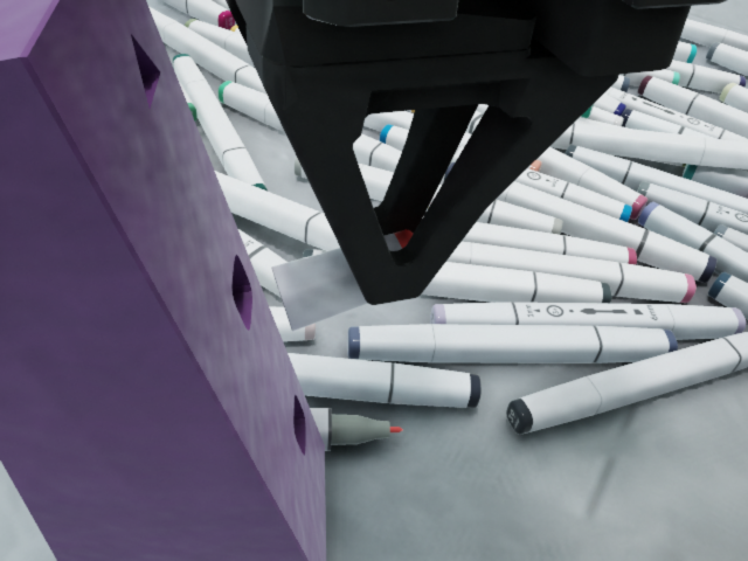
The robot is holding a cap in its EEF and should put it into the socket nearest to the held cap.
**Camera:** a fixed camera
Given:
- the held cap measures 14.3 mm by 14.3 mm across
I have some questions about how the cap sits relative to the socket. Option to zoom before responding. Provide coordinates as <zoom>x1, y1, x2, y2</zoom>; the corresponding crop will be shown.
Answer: <zoom>210, 240, 420, 450</zoom>
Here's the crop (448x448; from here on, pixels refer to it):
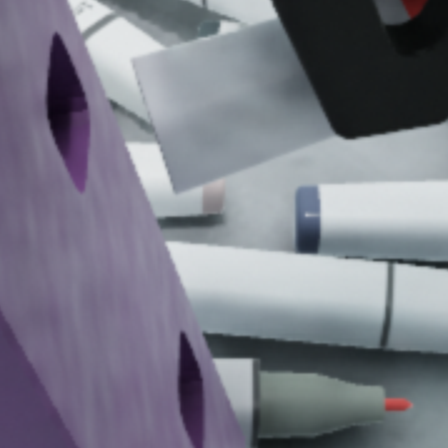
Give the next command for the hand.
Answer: Swing the cap's tail end 9° down in the image and 12° towards the camera, pivoting on its leading end. Turn it 5° clockwise, as seen from its tail end. Move the cap 3.3 mm up in the image and 3.0 mm away from the camera. Then guide it straight in.
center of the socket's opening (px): (69, 112)
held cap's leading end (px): (152, 127)
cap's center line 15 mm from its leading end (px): (271, 89)
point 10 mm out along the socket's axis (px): (149, 100)
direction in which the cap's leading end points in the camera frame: [-0.94, 0.31, -0.14]
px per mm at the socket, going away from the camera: 2.1
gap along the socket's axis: 10.4 mm
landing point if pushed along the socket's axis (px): (67, 140)
